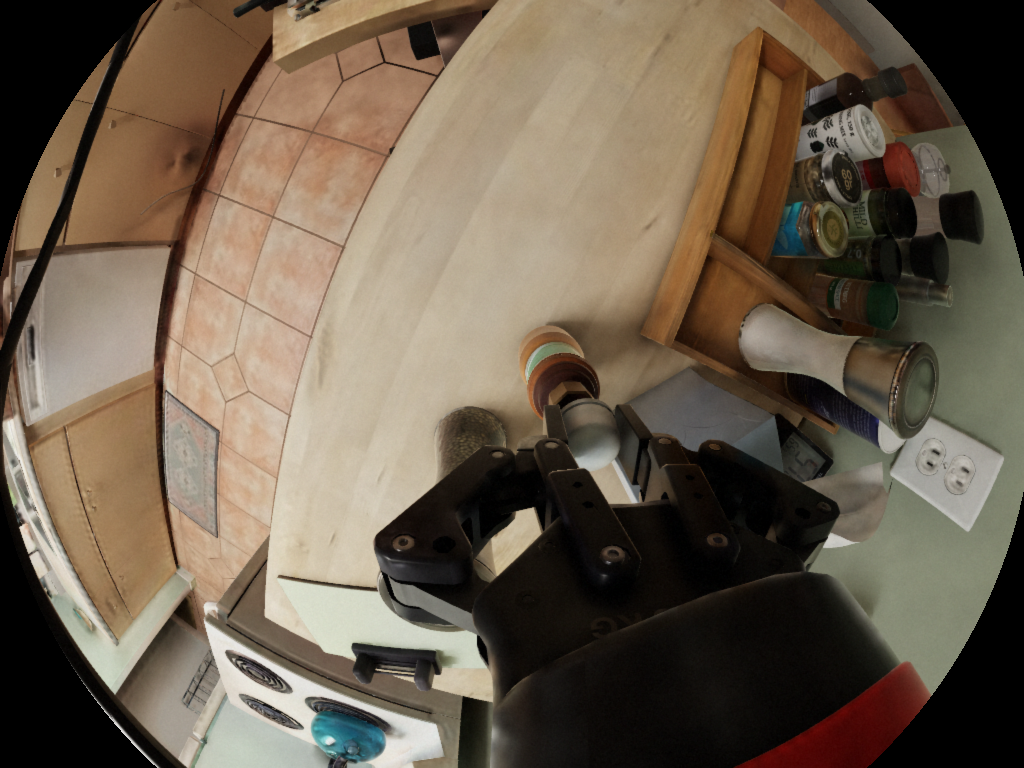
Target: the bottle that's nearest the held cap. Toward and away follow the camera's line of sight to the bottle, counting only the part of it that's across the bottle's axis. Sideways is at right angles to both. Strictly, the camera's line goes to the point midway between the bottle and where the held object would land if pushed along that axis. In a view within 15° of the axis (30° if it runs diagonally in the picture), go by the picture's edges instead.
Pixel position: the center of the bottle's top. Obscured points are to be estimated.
(575,412)
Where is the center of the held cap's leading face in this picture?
(584,424)
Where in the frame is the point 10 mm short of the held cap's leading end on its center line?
(588,437)
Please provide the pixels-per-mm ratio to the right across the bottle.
2.0
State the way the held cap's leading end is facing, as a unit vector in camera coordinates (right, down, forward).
[0.01, -0.47, 0.88]
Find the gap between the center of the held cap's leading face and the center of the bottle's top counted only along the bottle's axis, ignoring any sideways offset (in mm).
9.0
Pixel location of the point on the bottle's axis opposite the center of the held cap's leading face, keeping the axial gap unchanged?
(578,419)
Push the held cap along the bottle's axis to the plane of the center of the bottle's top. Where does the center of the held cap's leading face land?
(580,417)
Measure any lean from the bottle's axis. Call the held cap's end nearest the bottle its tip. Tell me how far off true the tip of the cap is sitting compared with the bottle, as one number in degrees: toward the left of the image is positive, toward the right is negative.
-7°
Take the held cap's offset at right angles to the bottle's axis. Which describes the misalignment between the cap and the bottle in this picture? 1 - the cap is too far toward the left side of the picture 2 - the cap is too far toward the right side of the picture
2
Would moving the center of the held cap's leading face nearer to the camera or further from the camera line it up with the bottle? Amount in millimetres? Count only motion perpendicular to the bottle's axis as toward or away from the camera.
3.9 mm nearer
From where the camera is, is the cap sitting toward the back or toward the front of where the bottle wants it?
back
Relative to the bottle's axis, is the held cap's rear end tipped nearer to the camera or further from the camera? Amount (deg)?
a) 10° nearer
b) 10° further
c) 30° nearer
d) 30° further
b
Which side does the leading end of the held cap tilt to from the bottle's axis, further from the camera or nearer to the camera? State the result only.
nearer
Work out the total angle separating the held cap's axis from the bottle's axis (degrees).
12
